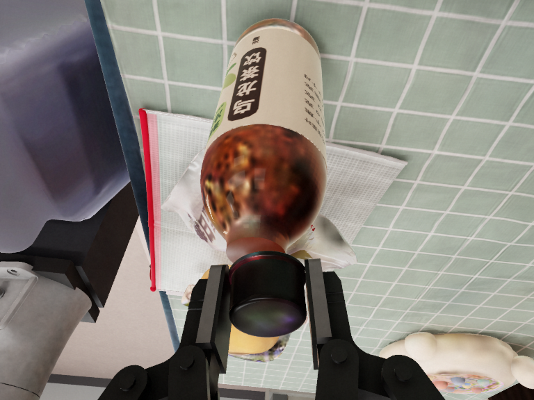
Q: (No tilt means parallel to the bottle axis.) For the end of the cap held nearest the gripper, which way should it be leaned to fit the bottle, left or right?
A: left
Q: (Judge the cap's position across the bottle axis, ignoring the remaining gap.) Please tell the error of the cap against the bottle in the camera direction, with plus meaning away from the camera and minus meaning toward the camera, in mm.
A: +3.7 mm
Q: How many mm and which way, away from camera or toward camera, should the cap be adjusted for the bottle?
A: 3.7 mm toward the camera.
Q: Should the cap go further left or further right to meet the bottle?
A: left
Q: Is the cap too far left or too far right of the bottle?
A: right
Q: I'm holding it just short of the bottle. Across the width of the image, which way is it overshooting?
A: To the right.
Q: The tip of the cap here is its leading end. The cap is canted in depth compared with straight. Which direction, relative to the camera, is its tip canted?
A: Away from the camera
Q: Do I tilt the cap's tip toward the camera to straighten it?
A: Yes.
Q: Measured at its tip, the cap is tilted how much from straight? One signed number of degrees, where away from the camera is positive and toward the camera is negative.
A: +7°
